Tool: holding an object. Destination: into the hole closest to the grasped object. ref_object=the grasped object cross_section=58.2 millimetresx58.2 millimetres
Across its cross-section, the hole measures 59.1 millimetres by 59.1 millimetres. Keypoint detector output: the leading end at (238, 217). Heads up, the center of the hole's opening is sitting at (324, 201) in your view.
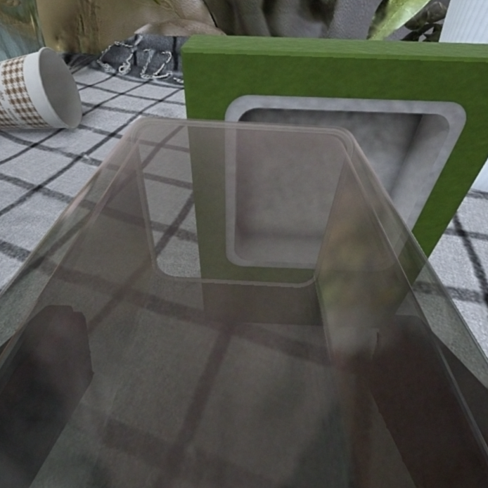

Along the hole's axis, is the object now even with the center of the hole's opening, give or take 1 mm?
no
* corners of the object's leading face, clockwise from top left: (125, 114), (361, 127), (315, 287), (154, 278)
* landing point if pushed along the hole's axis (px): (239, 197)

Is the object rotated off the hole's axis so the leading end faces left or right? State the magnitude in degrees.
left, 1°

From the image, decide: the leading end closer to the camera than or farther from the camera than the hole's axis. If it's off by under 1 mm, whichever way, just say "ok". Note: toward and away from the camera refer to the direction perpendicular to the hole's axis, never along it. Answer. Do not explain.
closer
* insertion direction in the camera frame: [0.03, -0.64, 0.76]

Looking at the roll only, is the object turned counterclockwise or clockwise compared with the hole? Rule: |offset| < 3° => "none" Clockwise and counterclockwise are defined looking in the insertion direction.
none

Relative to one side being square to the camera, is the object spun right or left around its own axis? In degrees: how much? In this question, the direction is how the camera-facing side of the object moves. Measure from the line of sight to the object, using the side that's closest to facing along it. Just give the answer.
0°

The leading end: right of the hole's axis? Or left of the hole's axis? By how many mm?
left, 27.4 mm

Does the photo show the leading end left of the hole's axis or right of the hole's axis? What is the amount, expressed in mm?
left, 27.4 mm
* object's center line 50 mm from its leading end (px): (229, 382)

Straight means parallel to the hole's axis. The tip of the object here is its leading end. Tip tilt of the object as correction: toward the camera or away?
As correction, the tip should be tilted 3° toward the camera.

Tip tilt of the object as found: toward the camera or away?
As found, the tip is tilted 3° away from the camera.
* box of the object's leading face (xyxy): [125, 114, 361, 287]
